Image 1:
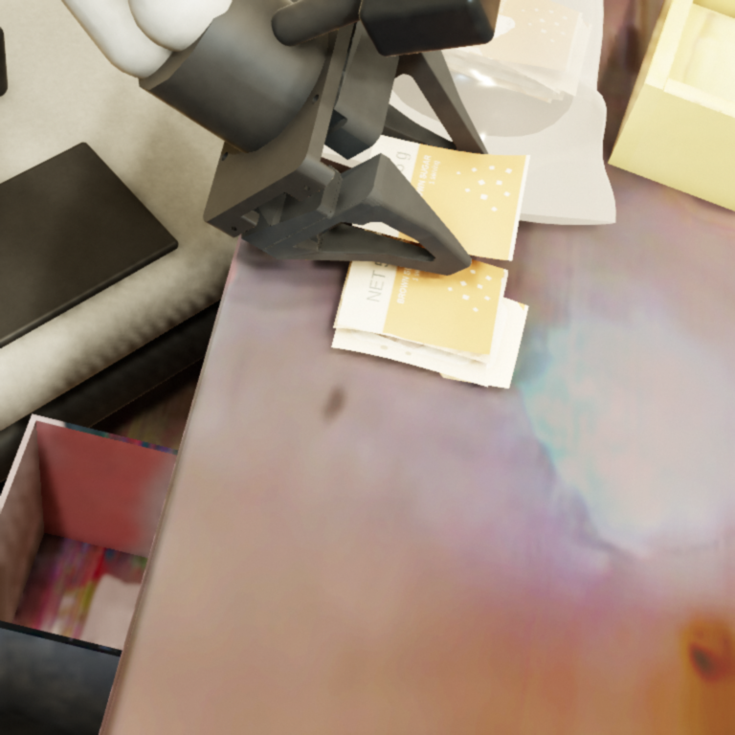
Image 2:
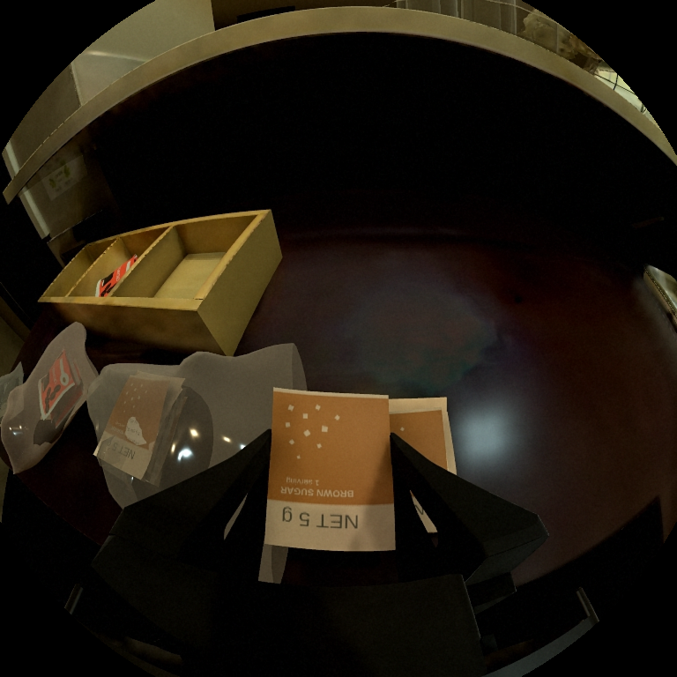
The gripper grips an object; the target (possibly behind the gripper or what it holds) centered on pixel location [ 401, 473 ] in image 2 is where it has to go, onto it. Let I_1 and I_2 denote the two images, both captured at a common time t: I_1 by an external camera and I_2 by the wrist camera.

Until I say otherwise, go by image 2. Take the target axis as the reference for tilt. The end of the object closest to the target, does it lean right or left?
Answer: It leans left.
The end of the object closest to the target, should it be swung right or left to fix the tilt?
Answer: It should be swung right.
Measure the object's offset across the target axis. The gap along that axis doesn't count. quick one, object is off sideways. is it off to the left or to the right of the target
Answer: to the left
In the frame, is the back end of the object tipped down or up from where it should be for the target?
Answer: down
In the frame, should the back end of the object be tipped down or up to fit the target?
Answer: up
